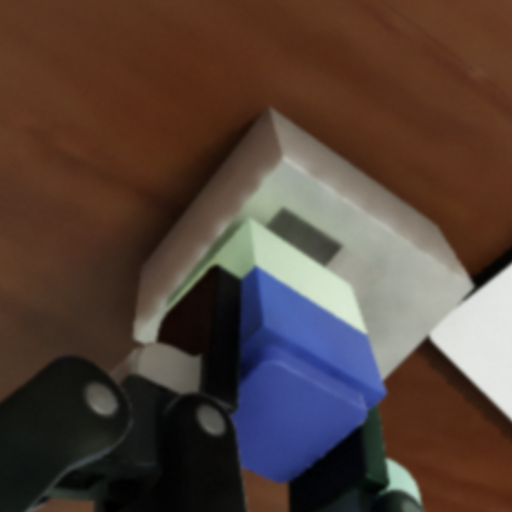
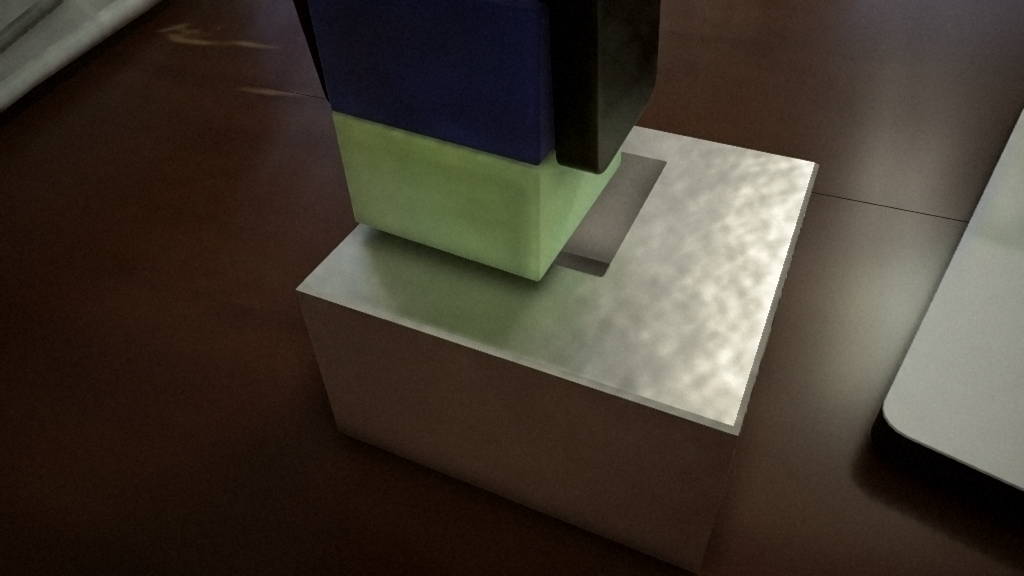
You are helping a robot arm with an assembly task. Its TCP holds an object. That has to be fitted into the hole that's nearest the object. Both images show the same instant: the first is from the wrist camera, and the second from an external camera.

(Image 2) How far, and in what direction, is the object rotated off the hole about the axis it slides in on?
2 degrees clockwise
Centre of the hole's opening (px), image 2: [543, 191]
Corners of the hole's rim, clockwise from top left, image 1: [282, 205], [386, 272], [303, 360], [200, 303]
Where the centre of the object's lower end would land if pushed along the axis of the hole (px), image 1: [258, 293]
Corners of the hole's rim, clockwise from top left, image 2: [497, 124], [667, 161], [602, 277], [407, 223]

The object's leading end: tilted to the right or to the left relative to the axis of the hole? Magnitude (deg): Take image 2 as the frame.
0°
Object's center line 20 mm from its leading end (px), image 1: [266, 349]

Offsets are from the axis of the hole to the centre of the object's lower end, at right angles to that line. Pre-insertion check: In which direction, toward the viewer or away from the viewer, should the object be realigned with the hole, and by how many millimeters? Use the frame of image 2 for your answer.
Away from the viewer, 2.5 mm

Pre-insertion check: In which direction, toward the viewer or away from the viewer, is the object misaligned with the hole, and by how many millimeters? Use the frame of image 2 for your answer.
Toward the viewer, 2.5 mm
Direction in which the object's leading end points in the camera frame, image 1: [-0.10, -0.39, 0.92]
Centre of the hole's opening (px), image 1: [293, 288]
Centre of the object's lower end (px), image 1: [259, 296]

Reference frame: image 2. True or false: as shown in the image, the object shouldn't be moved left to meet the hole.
True

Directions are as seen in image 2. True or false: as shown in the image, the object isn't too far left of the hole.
False
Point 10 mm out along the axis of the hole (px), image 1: [299, 312]
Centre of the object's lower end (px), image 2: [492, 193]
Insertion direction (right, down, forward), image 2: [0.03, 0.74, 0.68]
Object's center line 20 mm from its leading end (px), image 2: [486, 80]
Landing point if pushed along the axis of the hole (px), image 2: [493, 201]

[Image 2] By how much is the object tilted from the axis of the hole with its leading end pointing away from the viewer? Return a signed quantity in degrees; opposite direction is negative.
1
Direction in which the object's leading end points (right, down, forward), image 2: [0.03, 0.72, 0.69]
